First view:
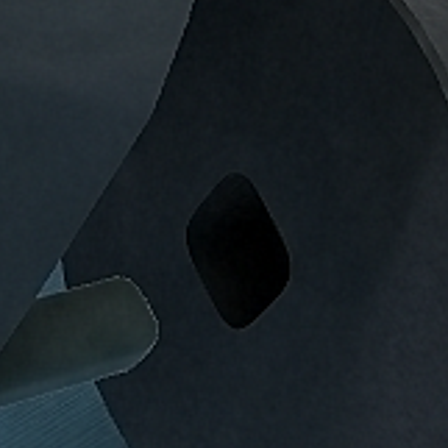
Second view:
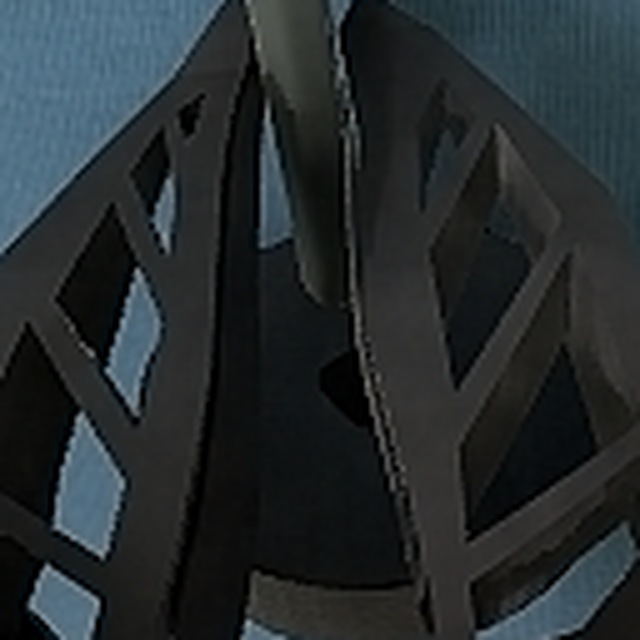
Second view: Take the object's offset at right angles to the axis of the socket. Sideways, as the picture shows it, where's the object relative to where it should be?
Too far left

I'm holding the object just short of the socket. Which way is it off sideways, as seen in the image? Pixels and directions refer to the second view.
Left.

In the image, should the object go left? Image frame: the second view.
No

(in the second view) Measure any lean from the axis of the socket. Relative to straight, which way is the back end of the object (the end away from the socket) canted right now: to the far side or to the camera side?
Far side

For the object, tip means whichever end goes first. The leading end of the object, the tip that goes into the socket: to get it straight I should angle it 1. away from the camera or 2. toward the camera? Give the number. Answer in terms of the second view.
1

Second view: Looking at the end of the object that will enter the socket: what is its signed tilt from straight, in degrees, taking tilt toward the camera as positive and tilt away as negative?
3°

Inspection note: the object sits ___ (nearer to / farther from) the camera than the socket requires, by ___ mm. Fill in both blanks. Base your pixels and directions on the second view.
Farther from, 4 mm

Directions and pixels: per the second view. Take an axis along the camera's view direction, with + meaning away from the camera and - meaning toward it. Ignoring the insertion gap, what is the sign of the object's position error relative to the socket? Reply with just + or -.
+

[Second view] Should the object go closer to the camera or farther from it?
Closer
